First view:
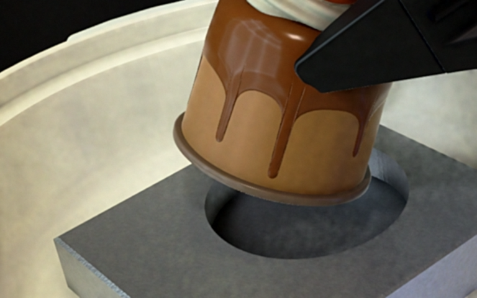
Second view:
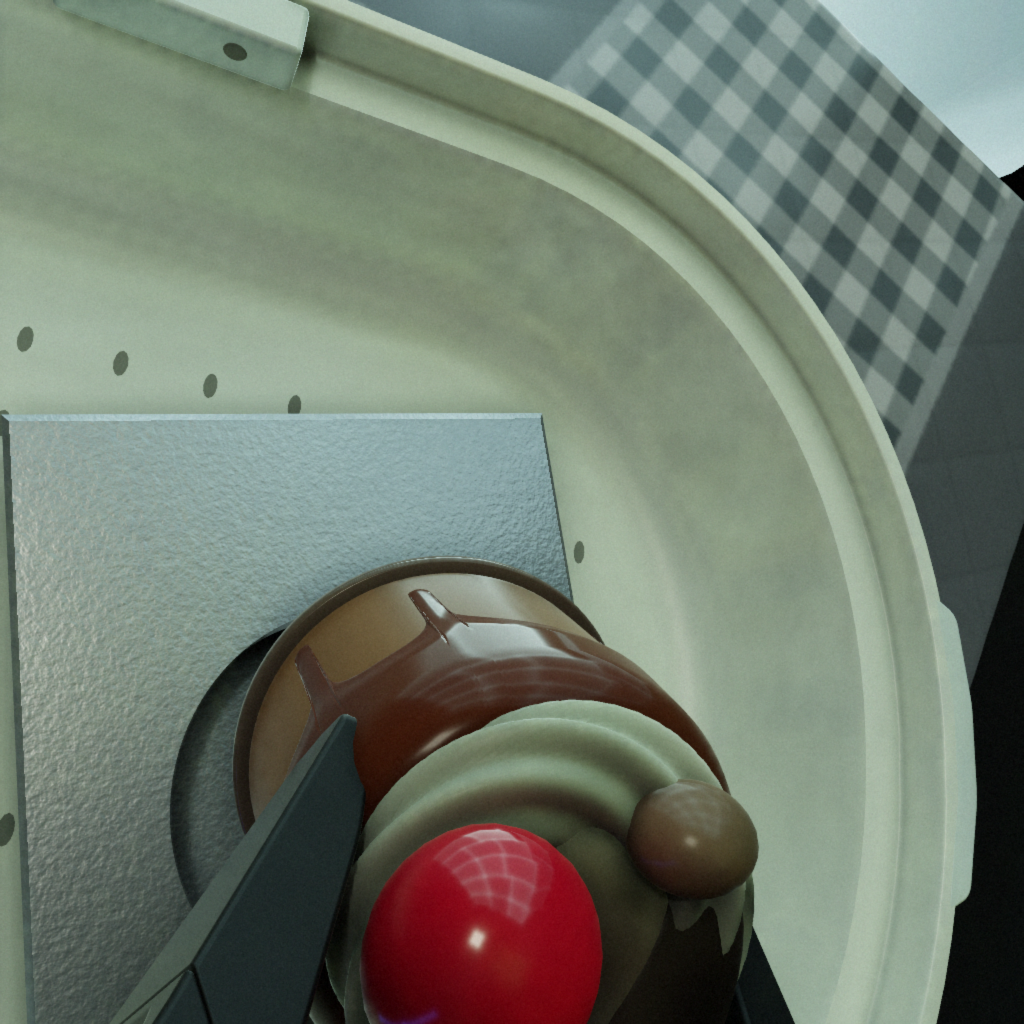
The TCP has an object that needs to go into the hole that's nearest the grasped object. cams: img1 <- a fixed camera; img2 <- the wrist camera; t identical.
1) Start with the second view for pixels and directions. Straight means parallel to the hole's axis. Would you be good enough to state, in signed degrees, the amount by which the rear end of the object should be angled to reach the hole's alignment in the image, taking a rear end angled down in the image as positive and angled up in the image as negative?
-22°
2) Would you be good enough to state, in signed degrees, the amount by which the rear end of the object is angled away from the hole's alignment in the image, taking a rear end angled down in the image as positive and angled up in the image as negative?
+22°
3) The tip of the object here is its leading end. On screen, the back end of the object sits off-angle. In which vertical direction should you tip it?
Up
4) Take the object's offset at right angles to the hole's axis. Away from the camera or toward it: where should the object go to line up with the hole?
Toward it
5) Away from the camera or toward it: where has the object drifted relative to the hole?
Away from it
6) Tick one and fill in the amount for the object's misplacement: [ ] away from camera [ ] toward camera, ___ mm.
Away from camera, 6.7 mm
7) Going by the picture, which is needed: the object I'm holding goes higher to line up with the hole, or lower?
lower
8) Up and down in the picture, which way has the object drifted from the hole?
Up
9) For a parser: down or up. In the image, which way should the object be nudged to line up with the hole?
down
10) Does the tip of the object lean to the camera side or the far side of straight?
It leans to the far side, by 7°.
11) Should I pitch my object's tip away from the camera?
No.
